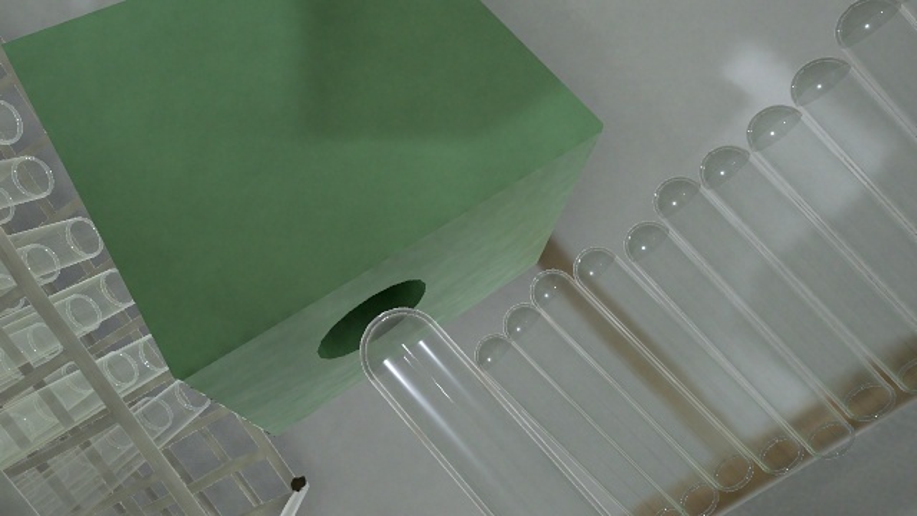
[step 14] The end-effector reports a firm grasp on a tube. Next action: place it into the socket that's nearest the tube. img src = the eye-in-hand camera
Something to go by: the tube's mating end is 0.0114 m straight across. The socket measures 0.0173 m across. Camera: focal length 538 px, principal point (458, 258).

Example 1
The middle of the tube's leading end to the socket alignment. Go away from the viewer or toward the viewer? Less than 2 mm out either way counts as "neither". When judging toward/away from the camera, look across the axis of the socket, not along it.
Away
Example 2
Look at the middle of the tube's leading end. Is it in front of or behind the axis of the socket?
In front
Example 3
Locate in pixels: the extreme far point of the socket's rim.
(384, 334)
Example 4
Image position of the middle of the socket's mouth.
(374, 320)
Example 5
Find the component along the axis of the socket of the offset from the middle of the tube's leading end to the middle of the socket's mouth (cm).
0.08
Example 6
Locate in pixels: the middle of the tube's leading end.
(375, 319)
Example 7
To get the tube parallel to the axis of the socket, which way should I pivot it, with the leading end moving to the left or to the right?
Right
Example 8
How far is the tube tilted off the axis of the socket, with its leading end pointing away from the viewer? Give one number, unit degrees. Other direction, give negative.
-7
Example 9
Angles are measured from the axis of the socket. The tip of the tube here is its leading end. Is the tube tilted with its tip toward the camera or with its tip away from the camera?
It's tilted 7° with its tip toward the camera.
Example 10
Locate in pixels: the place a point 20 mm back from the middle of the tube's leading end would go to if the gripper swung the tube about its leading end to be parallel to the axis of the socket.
(463, 447)
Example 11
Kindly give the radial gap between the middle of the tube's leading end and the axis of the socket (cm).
0.25
